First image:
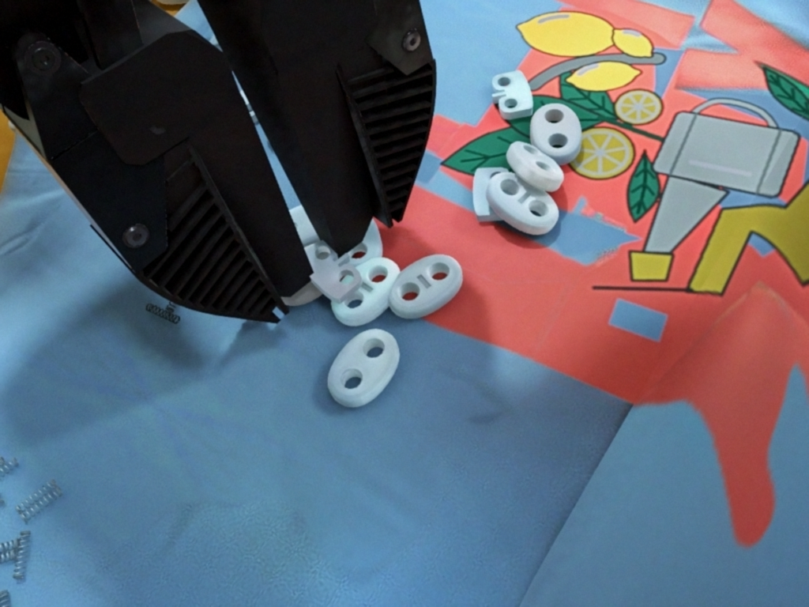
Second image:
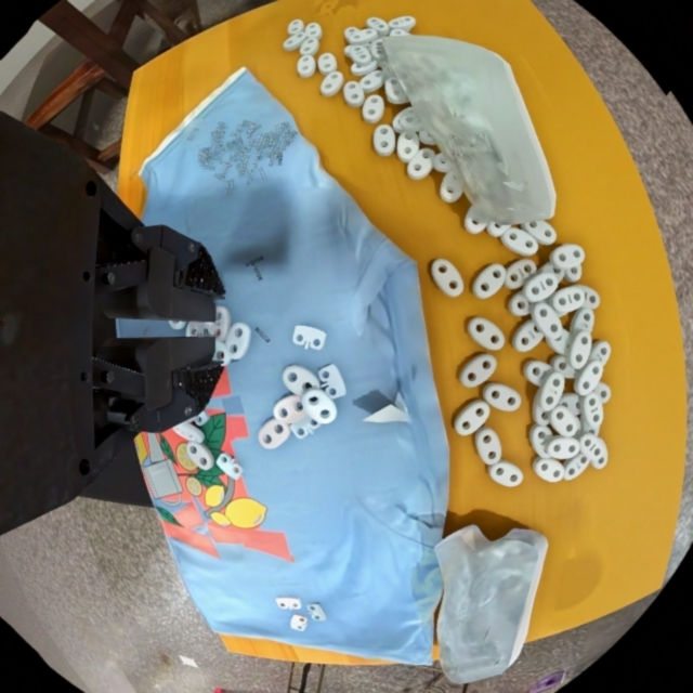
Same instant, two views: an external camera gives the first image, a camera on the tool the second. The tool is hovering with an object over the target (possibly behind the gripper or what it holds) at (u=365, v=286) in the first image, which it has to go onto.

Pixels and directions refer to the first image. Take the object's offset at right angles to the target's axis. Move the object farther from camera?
No
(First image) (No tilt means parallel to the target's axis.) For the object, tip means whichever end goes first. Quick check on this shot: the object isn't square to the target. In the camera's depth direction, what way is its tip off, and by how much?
Away from the camera, 7°
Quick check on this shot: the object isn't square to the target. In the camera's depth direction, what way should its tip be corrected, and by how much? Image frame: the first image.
Toward the camera, 7°
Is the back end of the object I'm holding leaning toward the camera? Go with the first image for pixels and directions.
Yes.
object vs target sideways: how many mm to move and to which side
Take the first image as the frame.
7.3 mm, right
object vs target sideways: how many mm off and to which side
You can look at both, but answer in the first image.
7.3 mm, left
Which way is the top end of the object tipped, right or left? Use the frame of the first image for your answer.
It's tipped right.
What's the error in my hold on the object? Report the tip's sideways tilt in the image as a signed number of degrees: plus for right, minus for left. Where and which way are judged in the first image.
-4°
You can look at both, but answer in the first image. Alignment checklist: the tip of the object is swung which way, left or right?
left
